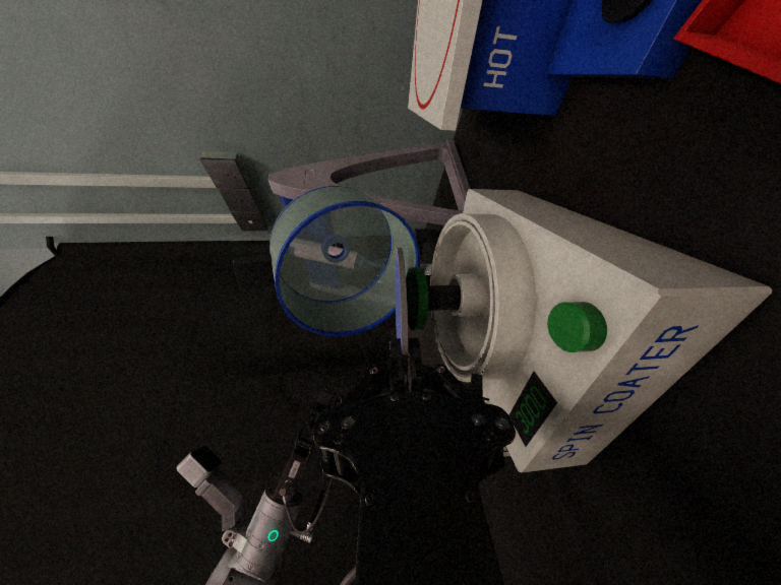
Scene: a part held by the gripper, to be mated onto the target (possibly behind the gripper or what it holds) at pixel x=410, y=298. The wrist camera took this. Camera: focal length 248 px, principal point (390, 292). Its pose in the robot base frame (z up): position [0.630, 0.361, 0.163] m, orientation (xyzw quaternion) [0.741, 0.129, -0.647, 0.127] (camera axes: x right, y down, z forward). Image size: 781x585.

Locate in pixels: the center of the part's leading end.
(402, 313)
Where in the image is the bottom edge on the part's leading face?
(404, 380)
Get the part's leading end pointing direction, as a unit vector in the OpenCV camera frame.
[1.00, -0.03, 0.01]
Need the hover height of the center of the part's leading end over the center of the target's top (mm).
7.8 mm
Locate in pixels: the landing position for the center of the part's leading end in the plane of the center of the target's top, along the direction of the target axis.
(411, 313)
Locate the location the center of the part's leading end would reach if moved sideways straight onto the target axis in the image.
(401, 298)
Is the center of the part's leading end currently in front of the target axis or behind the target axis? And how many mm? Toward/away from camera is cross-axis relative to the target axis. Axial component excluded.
Can't tell exactly from this view: somewhere between 11.0 mm in front and 6.0 mm behind. I'd look again from closer, or from another side.
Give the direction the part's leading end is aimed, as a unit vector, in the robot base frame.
[0.11, 0.05, -0.99]
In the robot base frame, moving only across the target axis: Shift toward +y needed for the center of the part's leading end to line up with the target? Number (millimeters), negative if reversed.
11.0
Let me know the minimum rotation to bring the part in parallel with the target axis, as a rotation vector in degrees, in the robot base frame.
[-3, 6, 0]
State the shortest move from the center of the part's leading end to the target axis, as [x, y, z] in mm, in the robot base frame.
[-6.7, 11.0, 0.0]
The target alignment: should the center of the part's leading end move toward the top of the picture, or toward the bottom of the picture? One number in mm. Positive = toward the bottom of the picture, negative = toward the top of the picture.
-12.7
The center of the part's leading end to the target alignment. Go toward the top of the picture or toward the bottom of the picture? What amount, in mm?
Up, 12.7 mm
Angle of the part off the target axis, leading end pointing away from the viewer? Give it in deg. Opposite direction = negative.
-7
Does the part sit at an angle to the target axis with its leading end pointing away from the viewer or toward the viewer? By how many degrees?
Toward, 7 degrees
